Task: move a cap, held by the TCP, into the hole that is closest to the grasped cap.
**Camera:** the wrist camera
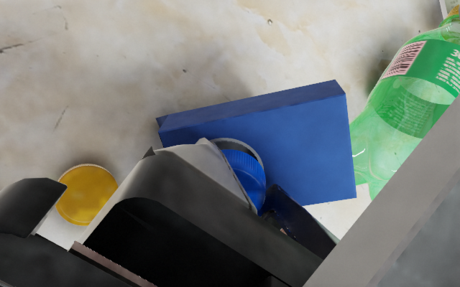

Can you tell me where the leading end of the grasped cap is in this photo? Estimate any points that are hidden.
[229, 180]
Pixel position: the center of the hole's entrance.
[225, 172]
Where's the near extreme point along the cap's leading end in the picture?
[234, 149]
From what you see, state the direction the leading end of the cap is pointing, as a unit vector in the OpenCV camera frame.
[0.05, -0.46, 0.89]
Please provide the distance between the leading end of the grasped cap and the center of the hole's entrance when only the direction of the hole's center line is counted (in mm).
6.9 mm
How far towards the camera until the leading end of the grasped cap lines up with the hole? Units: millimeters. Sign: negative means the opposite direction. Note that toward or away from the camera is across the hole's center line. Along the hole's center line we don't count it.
-0.6
